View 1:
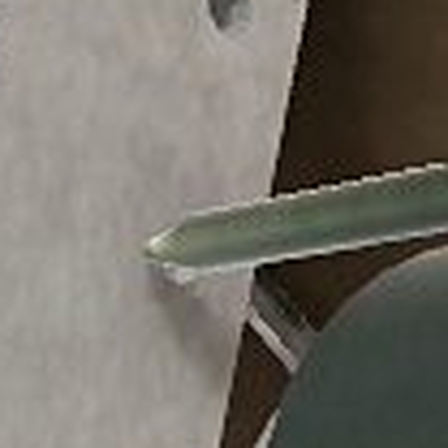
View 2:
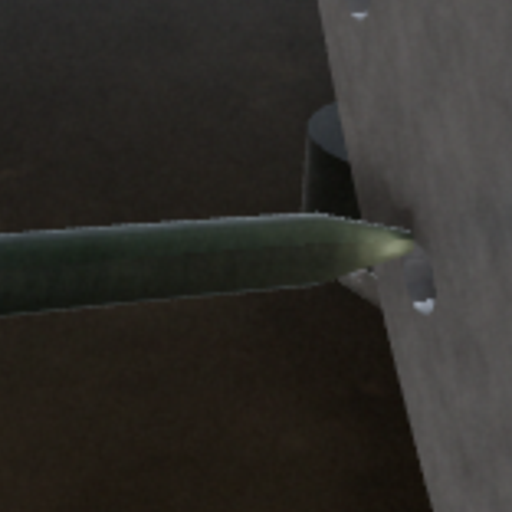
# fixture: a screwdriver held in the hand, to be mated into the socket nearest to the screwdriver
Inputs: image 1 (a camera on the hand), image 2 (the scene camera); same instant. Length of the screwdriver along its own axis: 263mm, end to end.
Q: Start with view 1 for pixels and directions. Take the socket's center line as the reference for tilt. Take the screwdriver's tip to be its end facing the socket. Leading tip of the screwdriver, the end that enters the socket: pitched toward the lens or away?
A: Away
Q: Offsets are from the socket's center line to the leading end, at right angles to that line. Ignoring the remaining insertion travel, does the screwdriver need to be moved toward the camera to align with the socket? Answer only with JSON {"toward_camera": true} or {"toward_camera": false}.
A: {"toward_camera": false}
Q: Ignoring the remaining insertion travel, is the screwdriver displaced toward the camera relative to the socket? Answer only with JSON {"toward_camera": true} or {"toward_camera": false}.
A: {"toward_camera": true}
